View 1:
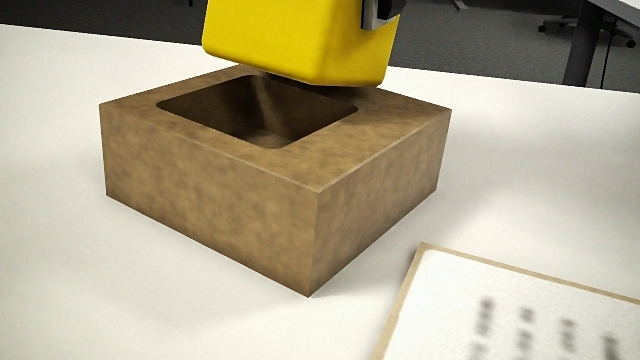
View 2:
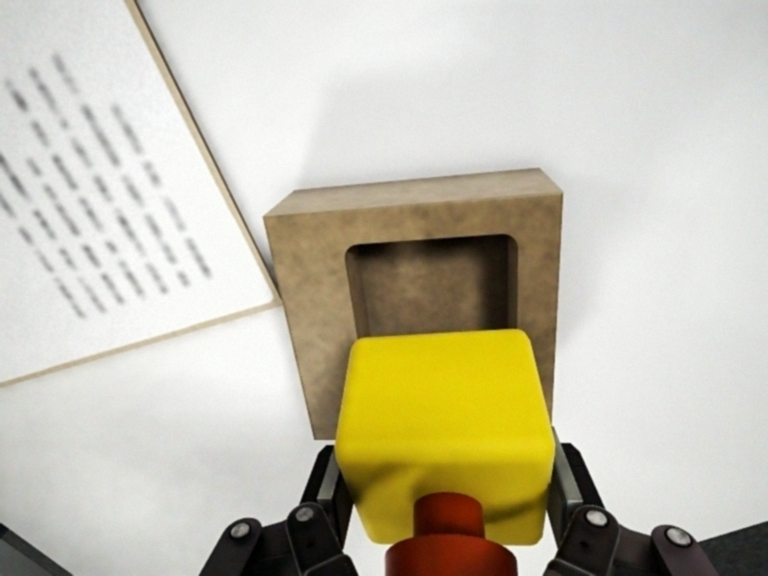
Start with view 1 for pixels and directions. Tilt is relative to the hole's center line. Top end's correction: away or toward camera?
toward
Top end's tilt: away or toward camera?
away
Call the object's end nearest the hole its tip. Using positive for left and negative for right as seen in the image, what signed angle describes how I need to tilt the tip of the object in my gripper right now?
-8°
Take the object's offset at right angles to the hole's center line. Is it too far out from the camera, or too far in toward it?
Too far out from the camera, 24.1 mm.
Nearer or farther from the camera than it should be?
farther
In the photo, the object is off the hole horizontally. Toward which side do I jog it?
The left side
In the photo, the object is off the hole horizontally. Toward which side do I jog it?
The left side
